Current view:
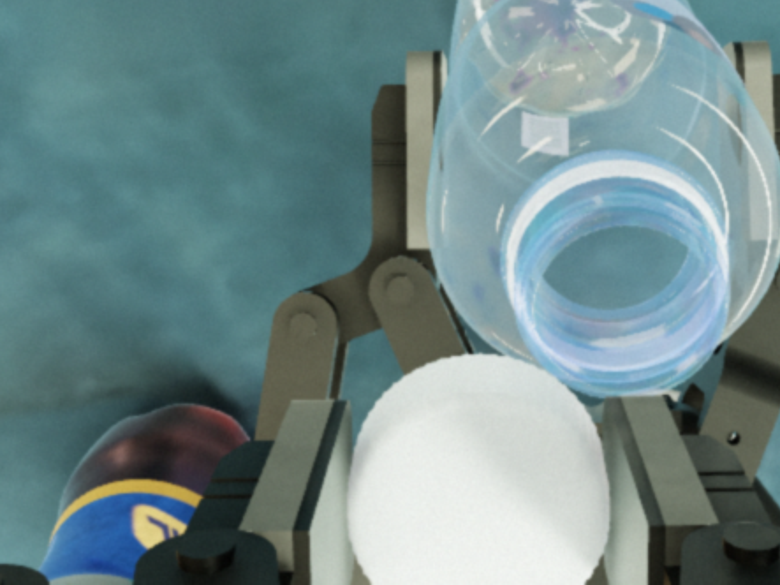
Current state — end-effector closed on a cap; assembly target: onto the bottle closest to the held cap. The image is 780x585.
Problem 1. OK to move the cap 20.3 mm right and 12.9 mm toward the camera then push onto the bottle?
Not yet. Swing the cap's tail end 8 degrees away from the camera, pivoting on its leading end. Then make that move, and guide it straight on.

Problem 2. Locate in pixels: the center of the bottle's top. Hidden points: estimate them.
(624, 310)

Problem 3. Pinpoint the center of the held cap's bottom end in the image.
(478, 472)

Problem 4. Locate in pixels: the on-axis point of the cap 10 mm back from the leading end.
(478, 510)

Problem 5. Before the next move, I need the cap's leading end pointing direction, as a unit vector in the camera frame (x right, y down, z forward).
[0.00, -0.21, 0.98]

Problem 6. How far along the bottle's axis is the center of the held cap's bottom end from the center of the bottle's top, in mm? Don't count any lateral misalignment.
16.2 mm

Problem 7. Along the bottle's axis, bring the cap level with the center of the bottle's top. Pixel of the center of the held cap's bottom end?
(480, 405)

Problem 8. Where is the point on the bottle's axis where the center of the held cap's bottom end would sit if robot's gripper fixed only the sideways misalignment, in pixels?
(636, 370)
